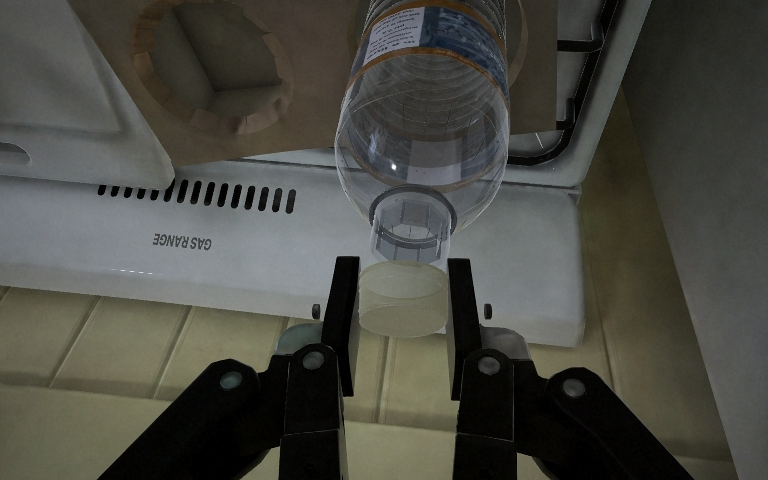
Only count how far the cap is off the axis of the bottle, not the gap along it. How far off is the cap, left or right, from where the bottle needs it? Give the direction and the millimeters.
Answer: 1 mm left
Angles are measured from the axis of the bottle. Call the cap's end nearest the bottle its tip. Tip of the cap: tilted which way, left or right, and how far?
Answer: 5° to the left
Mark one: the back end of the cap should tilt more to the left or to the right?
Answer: left
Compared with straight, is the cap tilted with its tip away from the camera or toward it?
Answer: It's tilted with its tip toward the camera.
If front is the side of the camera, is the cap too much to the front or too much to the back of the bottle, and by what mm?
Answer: Too much to the back, 4 mm.
